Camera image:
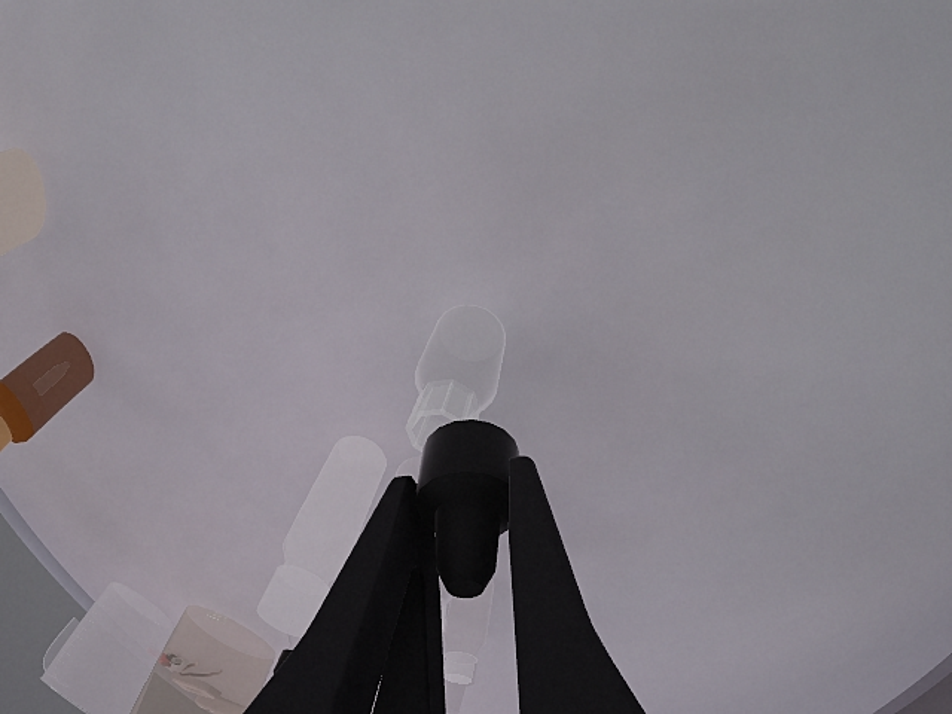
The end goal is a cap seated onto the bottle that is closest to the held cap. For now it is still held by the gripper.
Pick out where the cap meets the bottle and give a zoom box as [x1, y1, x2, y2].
[300, 300, 630, 630]
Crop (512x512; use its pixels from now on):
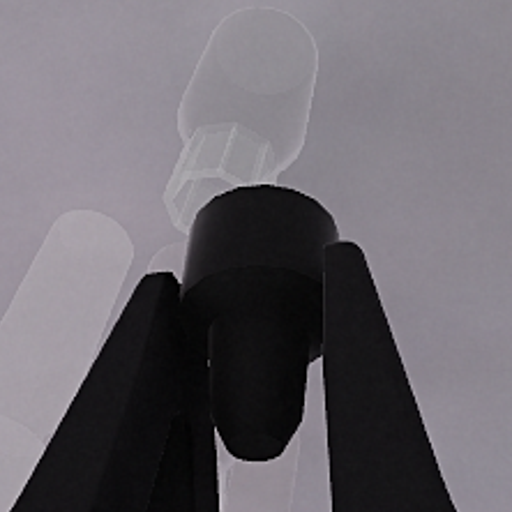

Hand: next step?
Swing the cap's back end 6° to the left, pivoting on its leading end. Move the cap 7.3 mm to the left and 3.0 mm further from the camera. Then slide it straight on.

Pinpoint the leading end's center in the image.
(264, 241)

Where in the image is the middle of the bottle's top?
(213, 209)

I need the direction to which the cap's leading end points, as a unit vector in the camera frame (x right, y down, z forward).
[0.04, -0.53, 0.85]

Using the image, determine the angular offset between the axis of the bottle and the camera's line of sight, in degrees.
43°

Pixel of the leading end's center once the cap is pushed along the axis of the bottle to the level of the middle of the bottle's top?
(271, 207)
